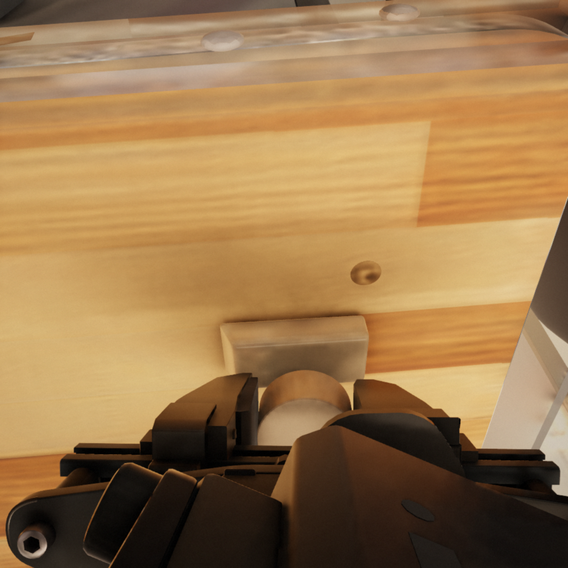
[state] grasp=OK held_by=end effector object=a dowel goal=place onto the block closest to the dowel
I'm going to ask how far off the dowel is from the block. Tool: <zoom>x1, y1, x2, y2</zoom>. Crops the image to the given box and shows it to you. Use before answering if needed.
<zoom>160, 270, 430, 540</zoom>
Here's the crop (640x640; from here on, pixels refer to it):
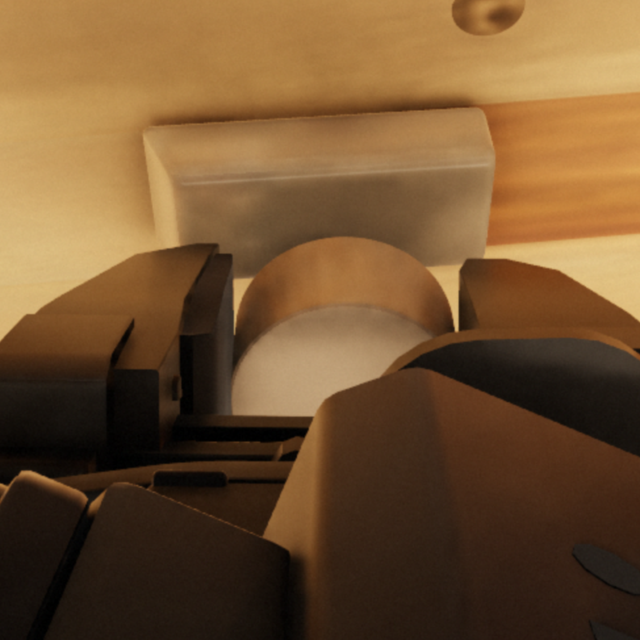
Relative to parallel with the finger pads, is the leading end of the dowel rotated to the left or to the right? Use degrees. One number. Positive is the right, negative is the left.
-1
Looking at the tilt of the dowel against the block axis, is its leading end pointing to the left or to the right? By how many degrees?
3° right
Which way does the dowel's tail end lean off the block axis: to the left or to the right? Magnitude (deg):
3° left
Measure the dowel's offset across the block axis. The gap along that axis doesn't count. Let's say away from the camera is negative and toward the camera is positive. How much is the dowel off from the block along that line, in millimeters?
-7.3 mm
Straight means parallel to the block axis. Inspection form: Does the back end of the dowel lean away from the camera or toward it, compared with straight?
The back end leans 18° toward the camera.
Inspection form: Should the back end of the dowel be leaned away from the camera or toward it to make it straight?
The back end should be leaned 18° away from the camera.
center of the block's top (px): (335, 227)
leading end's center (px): (344, 328)
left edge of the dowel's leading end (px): (236, 337)
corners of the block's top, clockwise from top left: (169, 180), (499, 159), (486, 269), (182, 290)
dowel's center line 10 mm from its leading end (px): (345, 378)
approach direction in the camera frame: [-0.07, -0.64, 0.77]
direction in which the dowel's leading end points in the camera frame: [0.02, -0.38, 0.92]
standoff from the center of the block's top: 1.02 cm
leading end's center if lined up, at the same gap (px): (342, 291)
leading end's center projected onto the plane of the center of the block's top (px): (336, 264)
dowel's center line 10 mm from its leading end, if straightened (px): (352, 397)
